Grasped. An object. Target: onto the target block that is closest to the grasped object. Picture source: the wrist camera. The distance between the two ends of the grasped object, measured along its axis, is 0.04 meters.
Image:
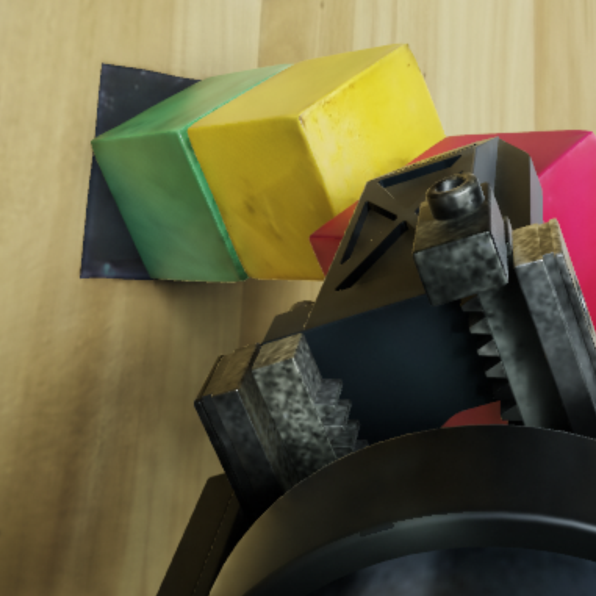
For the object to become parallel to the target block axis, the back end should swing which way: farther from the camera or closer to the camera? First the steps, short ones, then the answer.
If it were straight, the object would be seen about 47° from end-on
It's seen about 42° from end-on
Its back end leans 47 - 42 = 5° closer to the camera, so its leading end points farther from the camera
Answer: farther
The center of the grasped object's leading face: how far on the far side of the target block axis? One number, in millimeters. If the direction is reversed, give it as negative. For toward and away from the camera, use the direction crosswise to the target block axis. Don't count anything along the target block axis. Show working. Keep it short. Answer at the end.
Leading end at (416, 269), target block at (389, 156)
Gap along the axis ≈ 12.9 mm
Pushed straight on, it lands at (371, 268)
Its miss has a component of 19.1 px closer to the camera
Scale that way ≈ 3.41 px/mm
Offset = 19.1 / 3.41 = 5.6 mm
Answer: -5.6
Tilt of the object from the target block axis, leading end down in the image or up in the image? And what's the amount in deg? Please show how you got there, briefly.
Leading end at (416, 269)
10 mm back along its center line: (451, 273)
If it were straight, that would be at (454, 270)
The difference has a component of 3.0 px down in the image
At about 5.46 px/mm, that's 3.0 / 5.46 = 0.5 mm
Its back end leans asin(0.5 / 10) = 3° that way, so its leading end points up in the image
Answer: up, 3°
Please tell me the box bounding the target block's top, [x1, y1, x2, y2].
[293, 38, 470, 286]
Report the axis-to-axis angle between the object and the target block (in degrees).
6°
